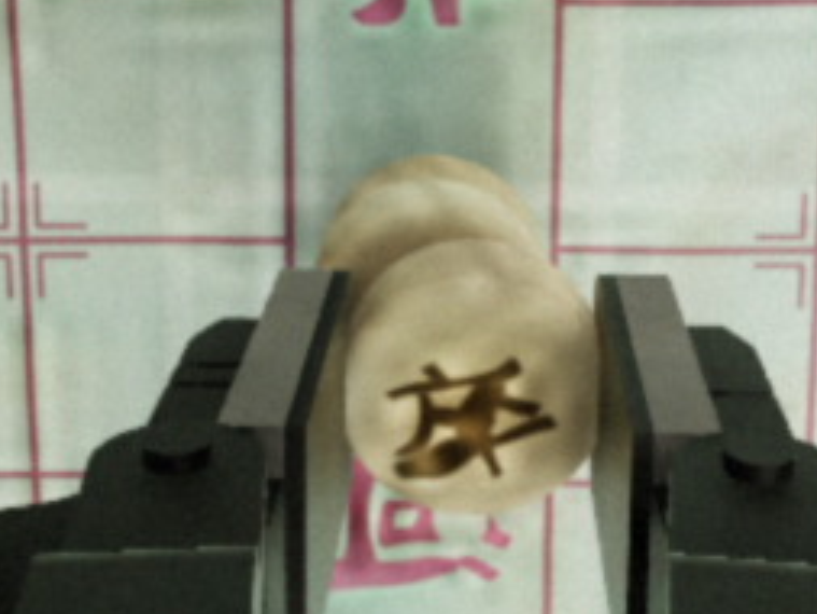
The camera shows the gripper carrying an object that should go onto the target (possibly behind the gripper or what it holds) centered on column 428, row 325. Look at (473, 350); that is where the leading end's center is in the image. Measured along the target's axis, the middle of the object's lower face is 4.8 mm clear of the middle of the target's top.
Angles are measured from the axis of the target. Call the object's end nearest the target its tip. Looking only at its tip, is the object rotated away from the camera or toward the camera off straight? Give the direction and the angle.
Toward the camera, 5°
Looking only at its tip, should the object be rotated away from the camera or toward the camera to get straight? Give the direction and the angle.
Away from the camera, 5°
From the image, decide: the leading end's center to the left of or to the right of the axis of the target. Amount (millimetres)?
right, 4 mm
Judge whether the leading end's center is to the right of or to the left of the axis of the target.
right
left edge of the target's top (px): (304, 321)
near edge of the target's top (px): (432, 206)
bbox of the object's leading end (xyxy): [346, 234, 600, 461]
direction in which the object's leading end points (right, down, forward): [0.00, -0.29, 0.96]
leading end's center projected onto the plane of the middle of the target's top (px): (473, 330)
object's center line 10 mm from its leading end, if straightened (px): (473, 396)
